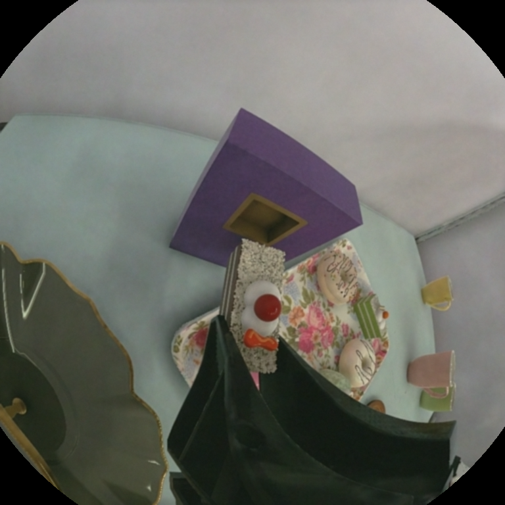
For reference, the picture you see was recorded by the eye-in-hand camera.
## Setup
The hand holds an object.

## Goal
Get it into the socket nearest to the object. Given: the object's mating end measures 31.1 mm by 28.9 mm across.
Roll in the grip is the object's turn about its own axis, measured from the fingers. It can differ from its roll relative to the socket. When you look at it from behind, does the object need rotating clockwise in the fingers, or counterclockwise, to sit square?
clockwise

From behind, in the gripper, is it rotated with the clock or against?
against

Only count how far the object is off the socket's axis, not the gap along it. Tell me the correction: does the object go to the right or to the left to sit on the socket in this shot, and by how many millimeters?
To the right, 2.3 millimeters

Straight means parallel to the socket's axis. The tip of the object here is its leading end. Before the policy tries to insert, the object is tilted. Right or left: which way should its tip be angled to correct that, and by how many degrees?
Right, 1.7 degrees

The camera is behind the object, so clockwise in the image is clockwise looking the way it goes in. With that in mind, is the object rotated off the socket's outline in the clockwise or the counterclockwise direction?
It's rotated off in the counterclockwise direction.

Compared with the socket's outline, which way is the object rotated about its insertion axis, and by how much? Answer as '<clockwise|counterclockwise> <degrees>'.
counterclockwise 7.3

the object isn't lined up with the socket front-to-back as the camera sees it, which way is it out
back, away from the camera
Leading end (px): (254, 253)
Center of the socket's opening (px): (262, 224)
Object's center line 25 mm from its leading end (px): (250, 290)
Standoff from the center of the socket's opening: 14.0 mm
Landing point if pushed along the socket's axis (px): (257, 235)
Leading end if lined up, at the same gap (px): (259, 243)
